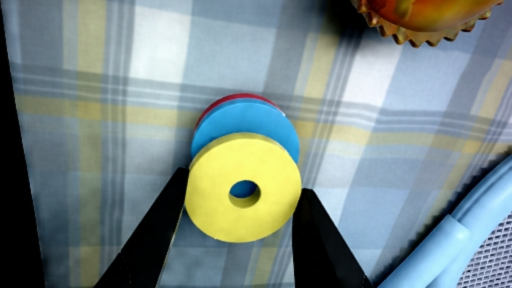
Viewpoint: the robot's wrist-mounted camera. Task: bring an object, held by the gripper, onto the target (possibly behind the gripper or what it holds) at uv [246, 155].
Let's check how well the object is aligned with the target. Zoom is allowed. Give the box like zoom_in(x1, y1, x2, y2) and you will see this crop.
zoom_in(100, 0, 330, 230)
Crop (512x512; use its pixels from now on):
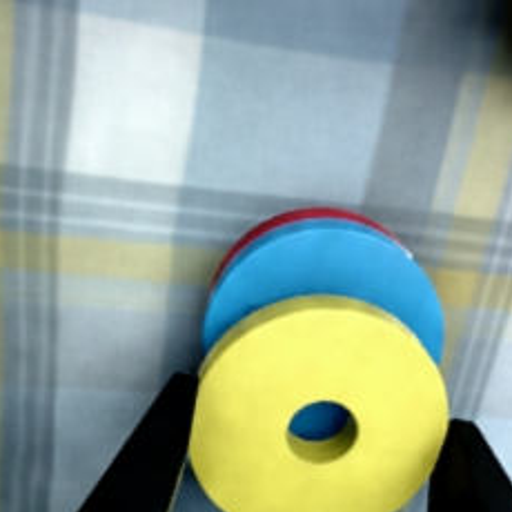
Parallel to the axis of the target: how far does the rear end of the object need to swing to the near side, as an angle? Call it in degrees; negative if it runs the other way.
-1.5
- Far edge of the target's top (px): (347, 447)
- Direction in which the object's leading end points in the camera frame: [-0.17, -0.35, 0.92]
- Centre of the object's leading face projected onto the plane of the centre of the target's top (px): (314, 396)
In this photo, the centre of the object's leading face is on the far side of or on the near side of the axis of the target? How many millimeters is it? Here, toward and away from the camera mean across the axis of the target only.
Far side, 9 mm
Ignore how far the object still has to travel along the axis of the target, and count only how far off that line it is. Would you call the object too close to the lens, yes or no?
No
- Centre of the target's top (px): (326, 347)
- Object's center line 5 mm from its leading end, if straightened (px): (319, 426)
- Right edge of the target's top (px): (445, 321)
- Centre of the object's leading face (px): (316, 411)
